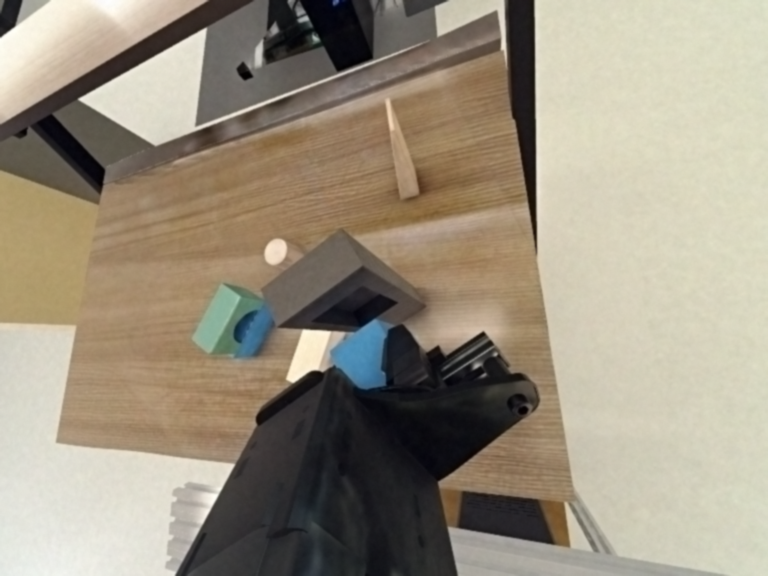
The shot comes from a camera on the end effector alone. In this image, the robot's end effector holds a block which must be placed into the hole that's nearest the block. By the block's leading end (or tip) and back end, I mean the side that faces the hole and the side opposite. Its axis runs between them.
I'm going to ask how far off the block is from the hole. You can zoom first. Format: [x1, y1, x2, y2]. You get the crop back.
[280, 210, 460, 390]
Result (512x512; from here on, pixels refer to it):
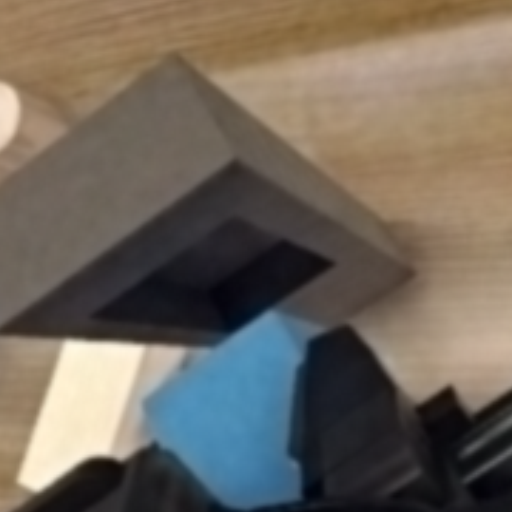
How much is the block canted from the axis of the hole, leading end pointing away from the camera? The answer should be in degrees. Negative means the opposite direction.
5
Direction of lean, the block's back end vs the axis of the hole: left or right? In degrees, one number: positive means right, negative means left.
0
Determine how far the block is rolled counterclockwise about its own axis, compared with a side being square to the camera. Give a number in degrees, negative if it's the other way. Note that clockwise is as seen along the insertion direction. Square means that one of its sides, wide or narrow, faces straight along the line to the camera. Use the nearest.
18
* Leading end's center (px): (273, 367)
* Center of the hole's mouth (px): (232, 286)
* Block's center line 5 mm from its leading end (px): (285, 389)
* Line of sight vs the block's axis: 75°
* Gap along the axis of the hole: 19.4 mm
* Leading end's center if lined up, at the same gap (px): (276, 366)
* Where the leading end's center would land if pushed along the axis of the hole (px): (230, 287)
